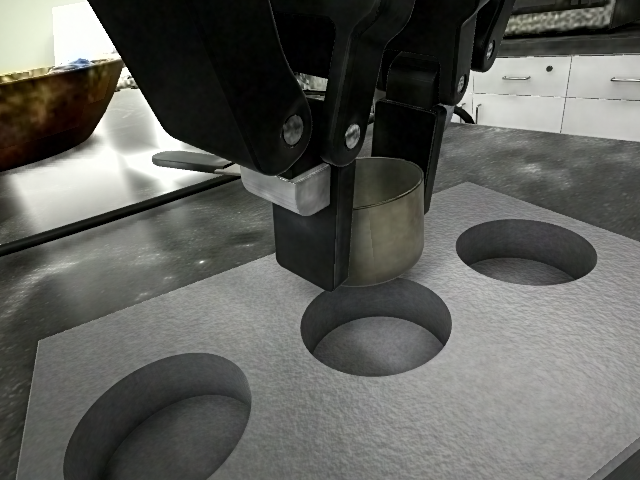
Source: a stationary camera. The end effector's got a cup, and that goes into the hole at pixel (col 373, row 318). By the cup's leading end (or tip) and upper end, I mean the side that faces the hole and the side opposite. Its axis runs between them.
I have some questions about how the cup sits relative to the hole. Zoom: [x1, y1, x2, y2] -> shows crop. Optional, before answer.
[240, 150, 570, 480]
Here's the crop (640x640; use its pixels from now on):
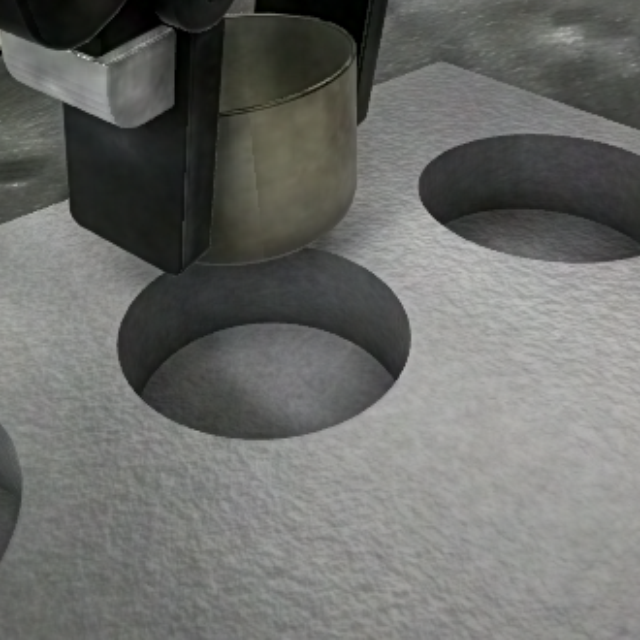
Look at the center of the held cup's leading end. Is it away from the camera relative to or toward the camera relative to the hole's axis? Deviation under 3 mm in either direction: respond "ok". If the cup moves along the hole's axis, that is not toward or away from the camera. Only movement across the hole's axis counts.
Away
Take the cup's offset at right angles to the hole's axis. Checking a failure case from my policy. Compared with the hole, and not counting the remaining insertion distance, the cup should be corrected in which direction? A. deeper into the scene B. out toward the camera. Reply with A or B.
B
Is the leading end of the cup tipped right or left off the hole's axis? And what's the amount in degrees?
1° right
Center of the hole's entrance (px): (259, 326)
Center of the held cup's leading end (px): (237, 208)
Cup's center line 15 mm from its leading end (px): (228, 130)
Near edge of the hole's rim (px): (271, 439)
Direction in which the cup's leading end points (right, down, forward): [0.15, 0.87, 0.48]
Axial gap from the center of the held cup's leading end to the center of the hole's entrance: 4.2 mm
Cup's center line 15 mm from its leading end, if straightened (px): (230, 130)
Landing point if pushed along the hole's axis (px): (239, 228)
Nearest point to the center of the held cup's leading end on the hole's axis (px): (257, 303)
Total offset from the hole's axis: 26.0 mm
